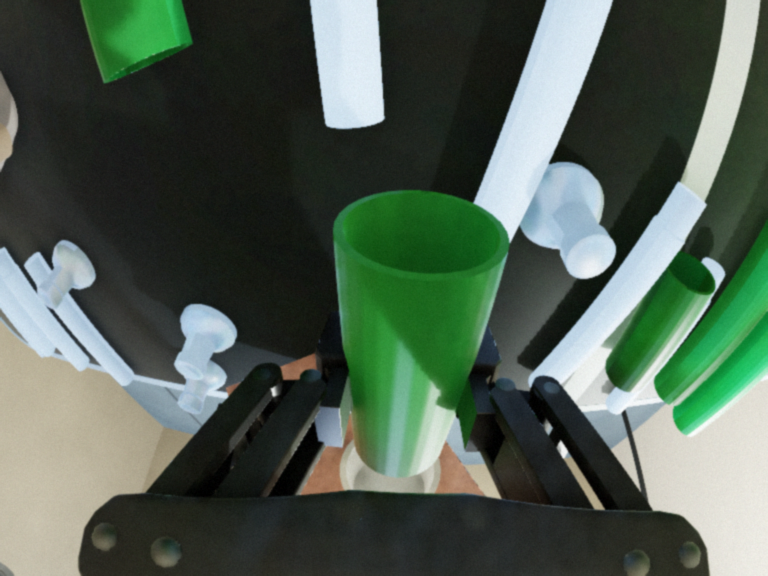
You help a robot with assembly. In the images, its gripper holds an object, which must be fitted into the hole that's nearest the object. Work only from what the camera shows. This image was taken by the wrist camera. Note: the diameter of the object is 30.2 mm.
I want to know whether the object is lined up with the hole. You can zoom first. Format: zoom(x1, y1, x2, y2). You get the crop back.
zoom(180, 116, 640, 576)
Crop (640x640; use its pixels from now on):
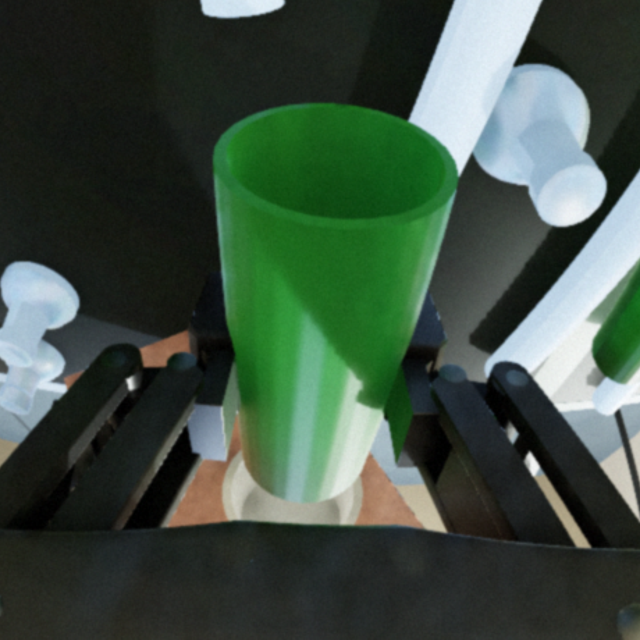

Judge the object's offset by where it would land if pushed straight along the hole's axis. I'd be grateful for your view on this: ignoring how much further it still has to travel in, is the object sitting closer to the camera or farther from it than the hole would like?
farther

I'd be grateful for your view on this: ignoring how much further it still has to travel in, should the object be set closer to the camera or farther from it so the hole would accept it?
closer

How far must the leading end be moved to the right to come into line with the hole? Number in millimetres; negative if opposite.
-1.9

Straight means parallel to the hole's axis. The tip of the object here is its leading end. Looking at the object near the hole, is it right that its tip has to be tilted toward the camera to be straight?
No

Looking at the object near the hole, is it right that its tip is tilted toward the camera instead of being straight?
Yes
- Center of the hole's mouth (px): [292, 491]
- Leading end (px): [304, 445]
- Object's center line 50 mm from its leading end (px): [320, 310]
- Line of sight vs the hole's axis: 16 degrees
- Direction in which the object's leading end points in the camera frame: [-0.02, 0.77, 0.64]
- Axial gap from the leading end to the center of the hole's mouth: 24.5 mm
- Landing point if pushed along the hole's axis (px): [300, 475]
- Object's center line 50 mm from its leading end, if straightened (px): [316, 327]
